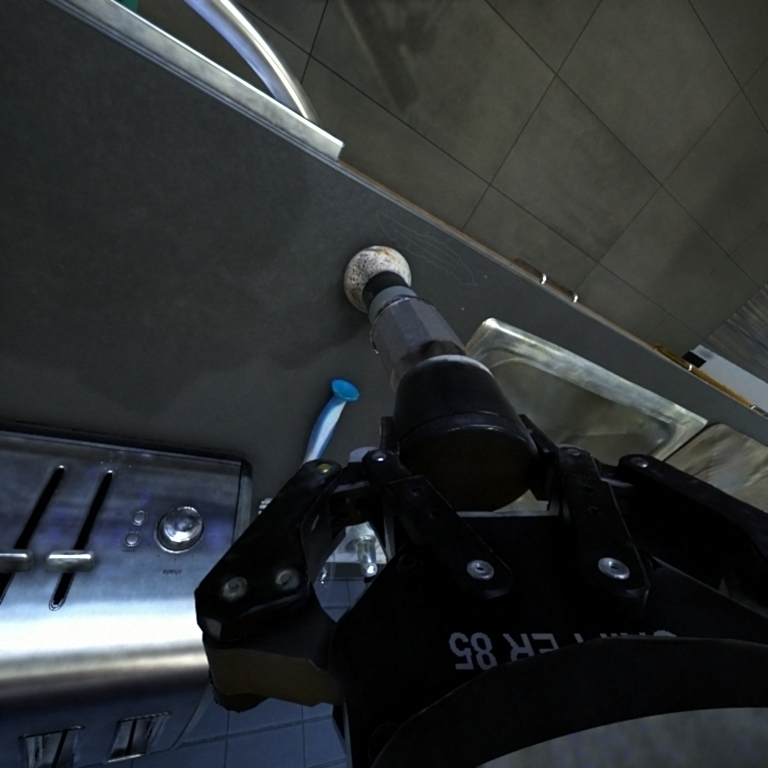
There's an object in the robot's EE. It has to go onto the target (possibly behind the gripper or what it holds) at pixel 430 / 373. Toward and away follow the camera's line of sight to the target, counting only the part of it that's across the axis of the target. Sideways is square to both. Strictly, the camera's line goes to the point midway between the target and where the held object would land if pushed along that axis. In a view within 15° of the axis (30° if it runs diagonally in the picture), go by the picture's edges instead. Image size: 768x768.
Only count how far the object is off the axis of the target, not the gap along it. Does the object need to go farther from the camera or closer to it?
Farther from the camera, by 9.0 mm.
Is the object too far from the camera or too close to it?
Too close to the camera, by 9.0 mm.
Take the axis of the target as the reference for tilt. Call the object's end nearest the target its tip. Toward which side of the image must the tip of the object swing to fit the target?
Left
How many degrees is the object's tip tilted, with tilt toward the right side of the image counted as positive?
11°
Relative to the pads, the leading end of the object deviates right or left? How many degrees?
0°
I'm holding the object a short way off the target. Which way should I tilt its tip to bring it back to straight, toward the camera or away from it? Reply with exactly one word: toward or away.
toward
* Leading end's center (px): [444, 394]
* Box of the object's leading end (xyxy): [395, 353, 495, 429]
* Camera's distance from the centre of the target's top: 20.8 cm
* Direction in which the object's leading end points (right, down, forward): [0.00, -0.63, 0.78]
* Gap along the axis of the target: 28.5 mm
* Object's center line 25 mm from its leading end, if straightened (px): [464, 429]
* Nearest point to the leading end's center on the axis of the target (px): [448, 406]
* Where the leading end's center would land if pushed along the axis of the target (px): [426, 362]
